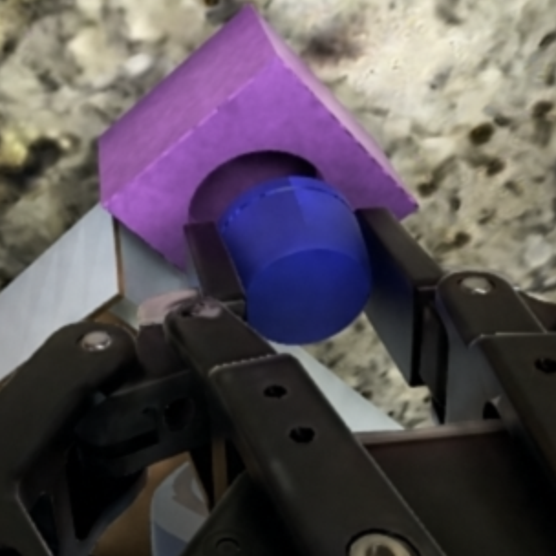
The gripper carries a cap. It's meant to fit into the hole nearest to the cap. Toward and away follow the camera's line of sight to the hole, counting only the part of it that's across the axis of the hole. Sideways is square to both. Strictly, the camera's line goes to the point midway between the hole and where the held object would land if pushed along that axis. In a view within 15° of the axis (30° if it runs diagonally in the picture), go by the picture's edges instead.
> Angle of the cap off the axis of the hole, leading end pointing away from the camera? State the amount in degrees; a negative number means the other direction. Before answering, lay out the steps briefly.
Leading end at (282, 234)
20 mm back along its center line: (305, 293)
If it were straight, that would be at (304, 293)
The difference has a component of 0.6 px away from the camera
At about 3.75 px/mm, that's 0.6 / 3.75 = 0.2 mm
Its tail end leans asin(0.2 / 20) = 1° that way, so its leading end points toward the camera
So: -1

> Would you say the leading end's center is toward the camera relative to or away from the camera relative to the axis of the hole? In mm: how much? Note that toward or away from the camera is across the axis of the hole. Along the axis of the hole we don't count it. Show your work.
Leading end at (282, 234), hole at (259, 212)
Gap along the axis ≈ 6.5 mm
Pushed straight in, it lands at (276, 217)
Its miss has a component of 10.6 px away from the camera
Scale that way ≈ 3.54 px/mm
Offset = 10.6 / 3.54 = 3.0 mm
So: 3.0 mm away
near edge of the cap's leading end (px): (262, 178)
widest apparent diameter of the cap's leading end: 145 px
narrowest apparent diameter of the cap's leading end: 111 px
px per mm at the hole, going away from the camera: 3.6
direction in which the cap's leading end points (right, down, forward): [-0.08, -0.53, 0.84]
